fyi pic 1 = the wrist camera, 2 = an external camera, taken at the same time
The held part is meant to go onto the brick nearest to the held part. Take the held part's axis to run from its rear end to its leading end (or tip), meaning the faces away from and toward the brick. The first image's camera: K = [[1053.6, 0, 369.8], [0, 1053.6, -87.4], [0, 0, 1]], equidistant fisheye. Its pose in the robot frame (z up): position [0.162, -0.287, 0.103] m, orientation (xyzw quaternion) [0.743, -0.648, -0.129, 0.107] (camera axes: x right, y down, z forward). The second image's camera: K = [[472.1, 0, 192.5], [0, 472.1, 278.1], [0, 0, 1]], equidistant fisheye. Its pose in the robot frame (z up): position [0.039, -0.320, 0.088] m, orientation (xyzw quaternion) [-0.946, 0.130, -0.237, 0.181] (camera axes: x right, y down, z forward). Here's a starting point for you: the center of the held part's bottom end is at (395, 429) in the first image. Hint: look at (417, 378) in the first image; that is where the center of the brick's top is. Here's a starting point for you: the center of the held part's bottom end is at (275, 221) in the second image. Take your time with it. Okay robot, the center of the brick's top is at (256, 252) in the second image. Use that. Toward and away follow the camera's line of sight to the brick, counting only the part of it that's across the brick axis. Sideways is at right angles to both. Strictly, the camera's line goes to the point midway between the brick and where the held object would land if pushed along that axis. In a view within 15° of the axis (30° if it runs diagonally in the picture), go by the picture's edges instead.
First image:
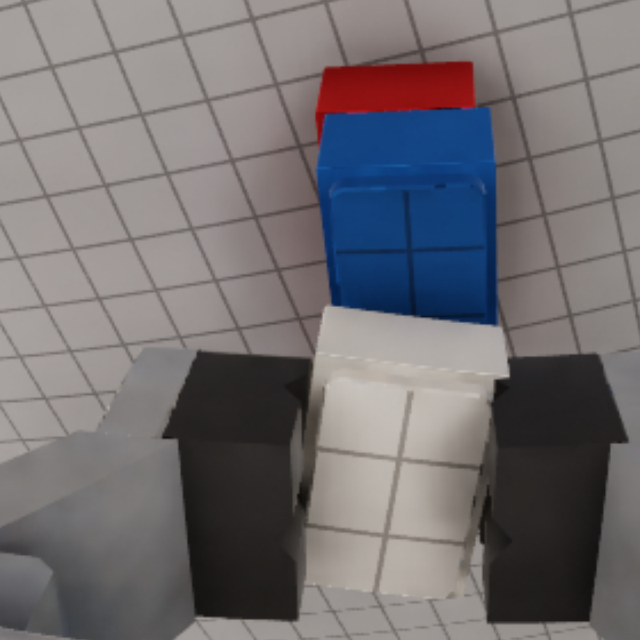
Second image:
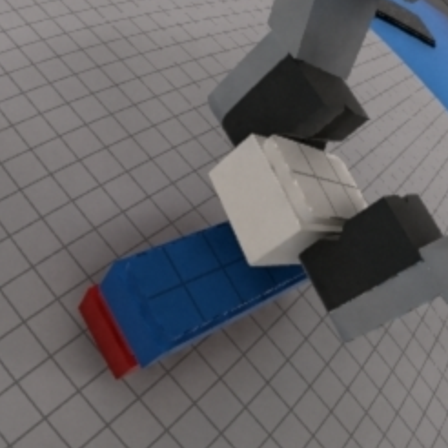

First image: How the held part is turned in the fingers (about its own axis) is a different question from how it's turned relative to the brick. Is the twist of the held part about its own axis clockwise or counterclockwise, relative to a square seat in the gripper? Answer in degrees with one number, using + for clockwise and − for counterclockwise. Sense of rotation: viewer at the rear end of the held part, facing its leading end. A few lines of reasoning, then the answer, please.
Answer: Across its leading end, its midline runs from (309, 418) to (481, 439)
Square in the fingers, that would run from (309, 427) to (482, 429)
So it's rolled about 8° clockwise
Answer: 8

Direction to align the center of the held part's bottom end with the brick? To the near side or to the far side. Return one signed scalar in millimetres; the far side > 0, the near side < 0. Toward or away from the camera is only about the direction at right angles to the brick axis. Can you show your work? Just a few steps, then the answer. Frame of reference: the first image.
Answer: The first image: leading end at (395, 429), brick at (417, 378)
The second image: leading end at (275, 221), brick at (256, 252)
Let g be the gap along the axis, d the offset away from the first image's camera, and s the offset to the right in the first image
s ≈ -1.9 mm
In the first image it looks 4.9 mm out along the axis: 0.7 g + 0.72 d + 0.01 s = 4.9
In the second image it looks 5.6 mm out along the axis: 0.68 g - 0.7 d - 0.23 s = 5.6
Solving: g = 7.3 mm, d = -0.3 mm
Answer: 0.3

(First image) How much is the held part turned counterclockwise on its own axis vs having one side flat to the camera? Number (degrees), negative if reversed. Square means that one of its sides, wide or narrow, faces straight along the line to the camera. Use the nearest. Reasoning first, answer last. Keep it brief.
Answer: Across its leading end, its midline runs from (309, 418) to (481, 439)
Square to the camera, that would run from (309, 425) to (482, 431)
So it's rolled about 6° clockwise
Answer: -6

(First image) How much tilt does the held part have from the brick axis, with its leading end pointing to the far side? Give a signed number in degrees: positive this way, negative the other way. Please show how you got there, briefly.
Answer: If it were straight, the held part would be seen about 47° from end-on
It's seen about 31° from end-on
Its rear end leans 47 - 31 = 16° to the near side, so its leading end points to the far side
Answer: 16

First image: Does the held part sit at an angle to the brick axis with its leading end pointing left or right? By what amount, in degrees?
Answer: 0°

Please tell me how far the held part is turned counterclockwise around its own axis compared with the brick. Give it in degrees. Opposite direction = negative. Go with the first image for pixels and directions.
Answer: -11

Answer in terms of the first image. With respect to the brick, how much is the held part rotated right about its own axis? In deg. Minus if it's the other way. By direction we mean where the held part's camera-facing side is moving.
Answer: 11
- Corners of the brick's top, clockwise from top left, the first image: (324, 189), (486, 183), (489, 517), (363, 520)
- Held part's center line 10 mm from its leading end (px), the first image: (392, 488)
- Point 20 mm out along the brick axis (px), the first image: (413, 538)
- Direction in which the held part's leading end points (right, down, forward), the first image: [0.04, -0.05, 1.00]
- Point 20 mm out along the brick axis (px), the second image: (327, 189)
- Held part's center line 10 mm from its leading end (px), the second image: (322, 186)
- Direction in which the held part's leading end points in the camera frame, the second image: [-0.62, 0.46, 0.64]
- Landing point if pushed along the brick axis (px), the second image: (253, 242)
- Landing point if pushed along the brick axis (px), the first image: (398, 375)
